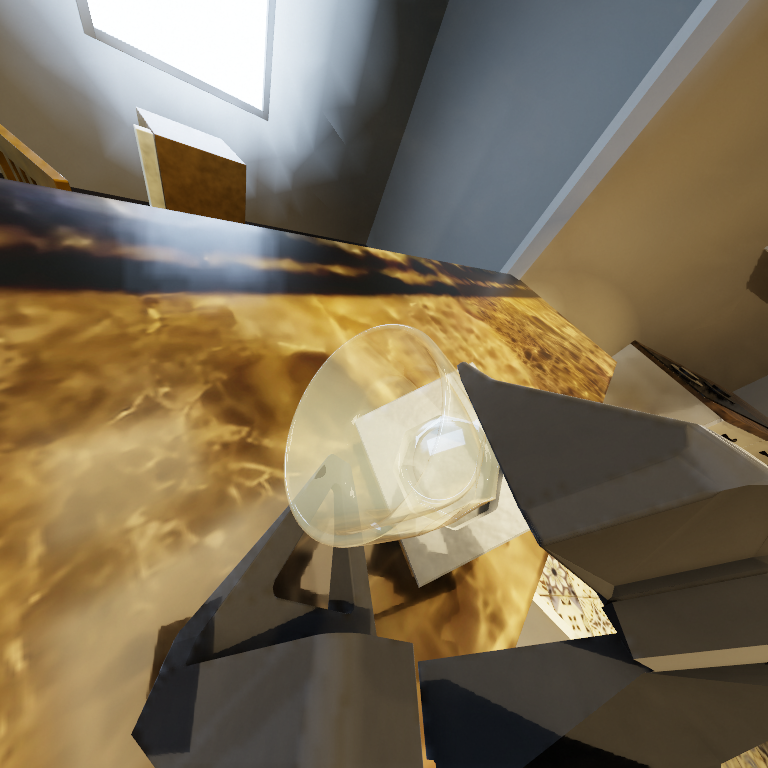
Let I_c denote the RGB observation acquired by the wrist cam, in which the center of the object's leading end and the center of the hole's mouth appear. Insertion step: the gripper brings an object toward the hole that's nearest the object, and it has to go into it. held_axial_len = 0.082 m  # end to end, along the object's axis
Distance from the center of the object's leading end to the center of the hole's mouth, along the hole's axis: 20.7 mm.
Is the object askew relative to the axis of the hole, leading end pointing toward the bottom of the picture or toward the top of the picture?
down

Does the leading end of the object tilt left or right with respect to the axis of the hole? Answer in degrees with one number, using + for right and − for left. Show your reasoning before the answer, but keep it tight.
Leading end at (448, 460)
50 mm back along its center line: (399, 437)
If it were straight, that would be at (451, 436)
The difference has a component of 52.9 px left
At about 2.35 px/mm, that's 52.9 / 2.35 = 22.5 mm
Its rear end leans asin(22.5 / 50) = 27° that way, so its leading end points right
So: 27

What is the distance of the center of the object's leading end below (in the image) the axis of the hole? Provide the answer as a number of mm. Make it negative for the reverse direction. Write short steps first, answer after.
Leading end at (448, 460), hole at (446, 466)
Gap along the axis ≈ 20.7 mm
Pushed straight in, it lands at (447, 466)
Its miss has a component of 0.2 px toward the bottom of the picture
Scale that way ≈ 1.58 px/mm
Offset = 0.2 / 1.58 = 0.1 mm
So: 0.1
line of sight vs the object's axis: 27 degrees
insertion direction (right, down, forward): [0.20, 0.47, 0.86]
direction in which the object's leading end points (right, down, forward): [0.62, 0.41, 0.67]
